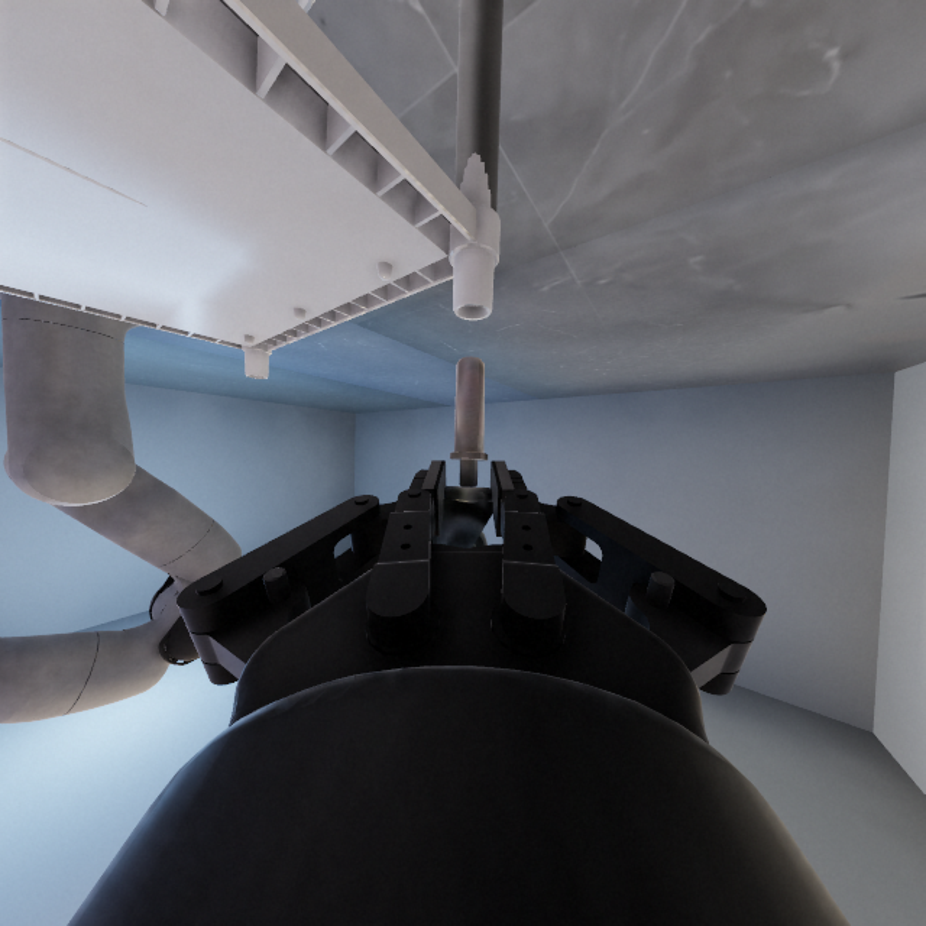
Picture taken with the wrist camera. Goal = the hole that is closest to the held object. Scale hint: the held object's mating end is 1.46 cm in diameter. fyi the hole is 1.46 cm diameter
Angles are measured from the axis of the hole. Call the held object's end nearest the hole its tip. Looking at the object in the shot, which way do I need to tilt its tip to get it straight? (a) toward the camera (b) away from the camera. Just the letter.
a

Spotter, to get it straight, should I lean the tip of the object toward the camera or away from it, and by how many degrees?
Toward the camera, 5°

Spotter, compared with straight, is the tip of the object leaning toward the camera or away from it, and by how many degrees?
Away from the camera, 5°

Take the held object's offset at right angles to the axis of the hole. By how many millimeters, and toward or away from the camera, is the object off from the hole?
3 mm toward the camera.

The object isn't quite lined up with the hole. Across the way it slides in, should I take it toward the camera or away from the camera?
away
